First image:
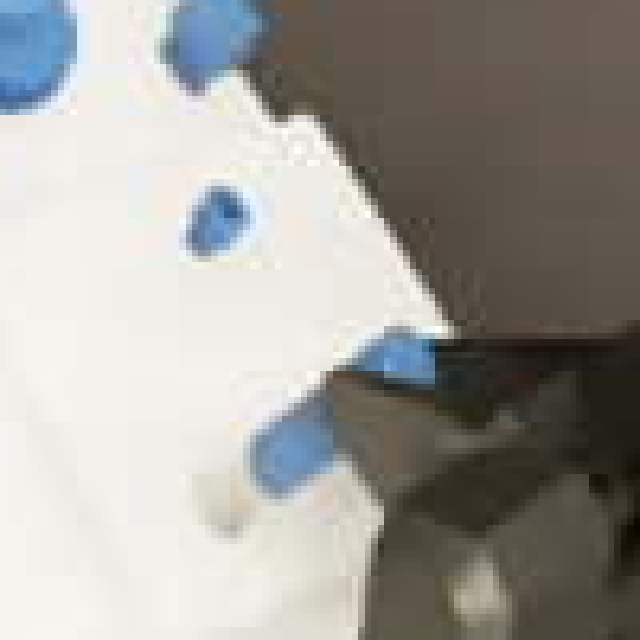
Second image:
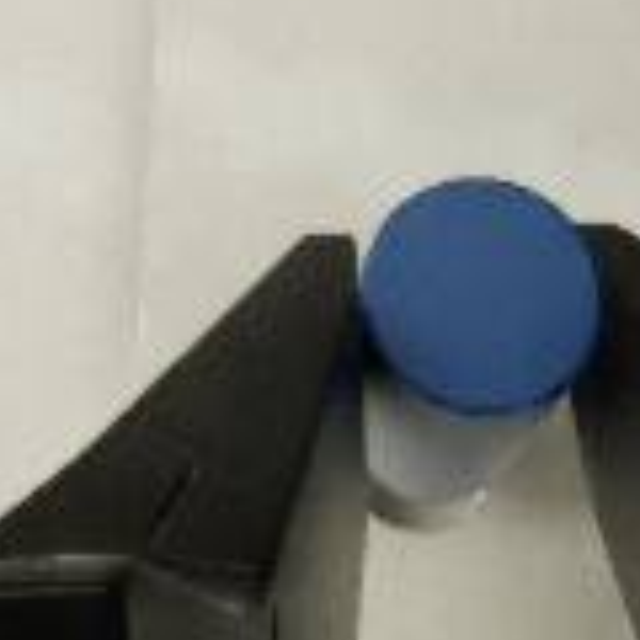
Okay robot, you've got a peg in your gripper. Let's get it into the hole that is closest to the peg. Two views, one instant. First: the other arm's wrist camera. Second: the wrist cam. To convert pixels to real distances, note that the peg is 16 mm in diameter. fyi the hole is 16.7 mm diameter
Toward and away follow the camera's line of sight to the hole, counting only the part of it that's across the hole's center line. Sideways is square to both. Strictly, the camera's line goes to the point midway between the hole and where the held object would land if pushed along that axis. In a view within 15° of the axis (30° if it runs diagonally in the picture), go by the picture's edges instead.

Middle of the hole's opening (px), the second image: (417, 450)
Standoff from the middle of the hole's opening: 20 mm
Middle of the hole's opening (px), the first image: (219, 503)
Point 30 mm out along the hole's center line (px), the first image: (295, 427)
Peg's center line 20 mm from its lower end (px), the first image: (327, 424)
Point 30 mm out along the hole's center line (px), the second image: (453, 357)

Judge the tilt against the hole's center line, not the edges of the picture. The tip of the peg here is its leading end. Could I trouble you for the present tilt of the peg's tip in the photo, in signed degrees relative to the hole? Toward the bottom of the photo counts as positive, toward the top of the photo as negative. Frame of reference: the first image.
-7°

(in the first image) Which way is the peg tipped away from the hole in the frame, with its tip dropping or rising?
rising
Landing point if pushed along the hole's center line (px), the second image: (413, 472)
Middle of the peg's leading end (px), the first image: (272, 464)
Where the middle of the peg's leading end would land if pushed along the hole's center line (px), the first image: (222, 513)
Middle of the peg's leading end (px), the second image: (435, 418)

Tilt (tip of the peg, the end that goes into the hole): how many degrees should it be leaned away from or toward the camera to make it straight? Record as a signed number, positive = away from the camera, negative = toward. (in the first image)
-5°

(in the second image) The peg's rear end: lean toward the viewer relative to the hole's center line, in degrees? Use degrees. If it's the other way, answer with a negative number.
8

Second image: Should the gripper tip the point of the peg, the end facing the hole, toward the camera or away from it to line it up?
Toward the camera
